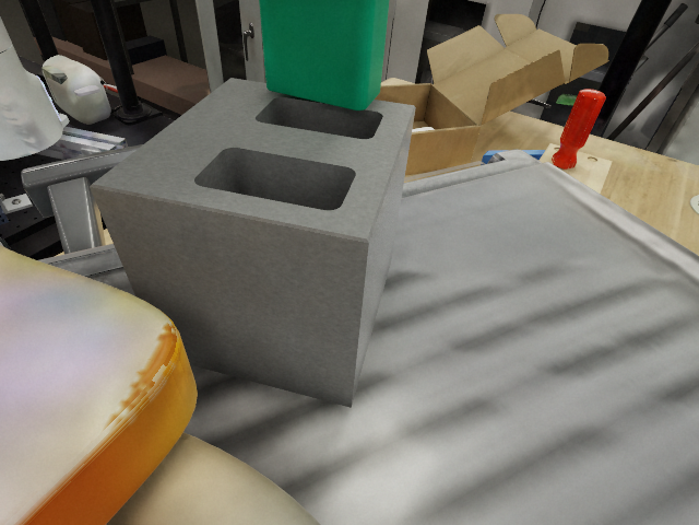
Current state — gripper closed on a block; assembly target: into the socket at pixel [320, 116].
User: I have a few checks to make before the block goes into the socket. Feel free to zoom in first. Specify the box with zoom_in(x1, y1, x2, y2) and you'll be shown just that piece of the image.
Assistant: zoom_in(200, 0, 450, 250)
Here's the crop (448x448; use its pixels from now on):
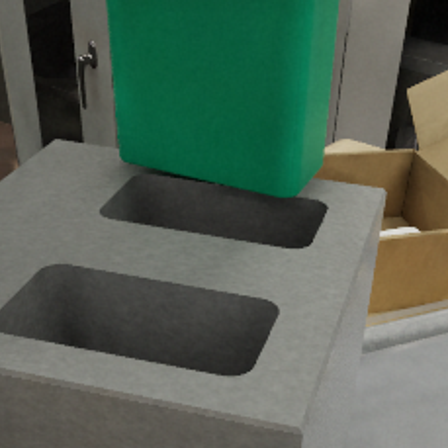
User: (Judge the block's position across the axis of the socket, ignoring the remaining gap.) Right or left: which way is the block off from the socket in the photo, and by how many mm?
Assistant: Right, 0.8 mm
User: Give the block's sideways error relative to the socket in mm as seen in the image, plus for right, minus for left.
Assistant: +0.8 mm
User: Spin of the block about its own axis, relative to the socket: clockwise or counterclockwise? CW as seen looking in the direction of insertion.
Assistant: clockwise
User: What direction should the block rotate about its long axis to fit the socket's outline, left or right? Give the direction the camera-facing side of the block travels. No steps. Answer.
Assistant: right
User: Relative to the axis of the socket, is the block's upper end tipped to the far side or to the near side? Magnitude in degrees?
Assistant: 2 degrees to the near side
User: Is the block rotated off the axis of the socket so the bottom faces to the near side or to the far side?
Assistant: far side
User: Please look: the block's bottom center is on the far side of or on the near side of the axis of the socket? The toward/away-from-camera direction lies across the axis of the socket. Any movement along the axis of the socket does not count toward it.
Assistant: far side
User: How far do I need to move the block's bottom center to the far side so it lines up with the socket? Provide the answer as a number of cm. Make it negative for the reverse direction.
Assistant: -1.47
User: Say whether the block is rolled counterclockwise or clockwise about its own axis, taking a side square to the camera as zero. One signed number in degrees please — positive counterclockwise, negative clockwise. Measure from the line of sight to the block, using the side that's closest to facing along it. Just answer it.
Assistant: -24
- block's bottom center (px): (222, 161)
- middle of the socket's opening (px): (216, 208)
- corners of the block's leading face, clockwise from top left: (113, 161), (160, 126), (327, 162), (293, 202)
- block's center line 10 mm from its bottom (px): (222, 92)
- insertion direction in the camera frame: [-0.05, 0.73, 0.68]
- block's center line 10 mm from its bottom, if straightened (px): (222, 91)
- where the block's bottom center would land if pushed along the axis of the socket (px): (221, 167)
